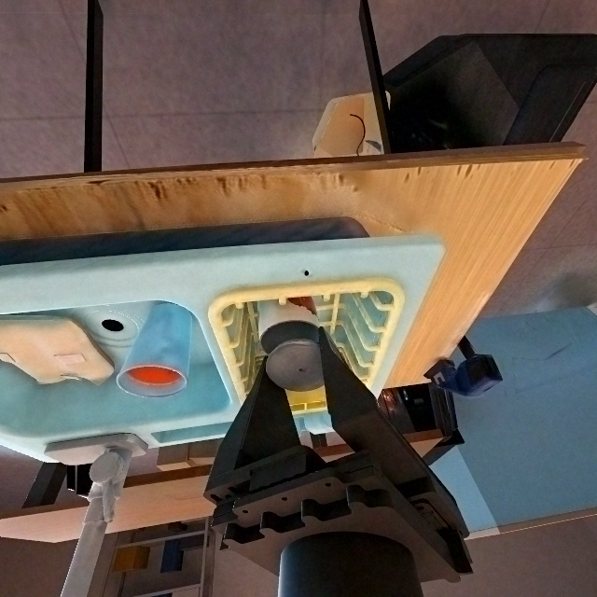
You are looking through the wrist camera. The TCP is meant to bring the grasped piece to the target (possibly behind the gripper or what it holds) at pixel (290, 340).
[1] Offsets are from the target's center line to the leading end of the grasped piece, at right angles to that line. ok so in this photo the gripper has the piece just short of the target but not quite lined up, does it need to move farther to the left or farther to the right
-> farther to the left
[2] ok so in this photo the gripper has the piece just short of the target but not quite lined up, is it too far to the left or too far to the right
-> too far to the right
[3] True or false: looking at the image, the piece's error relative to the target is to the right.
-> True
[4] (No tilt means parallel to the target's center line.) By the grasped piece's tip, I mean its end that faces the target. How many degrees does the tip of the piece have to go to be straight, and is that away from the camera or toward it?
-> 13.0°, toward the camera
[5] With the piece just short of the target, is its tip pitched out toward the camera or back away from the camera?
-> Back away from the camera
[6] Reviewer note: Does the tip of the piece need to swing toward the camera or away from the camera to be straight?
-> The tip needs to swing 13.0° toward the camera.
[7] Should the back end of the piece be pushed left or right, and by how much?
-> Right, 6.8°
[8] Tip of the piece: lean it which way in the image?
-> Left
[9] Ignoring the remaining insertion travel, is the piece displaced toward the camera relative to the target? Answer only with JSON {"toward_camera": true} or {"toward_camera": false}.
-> {"toward_camera": false}
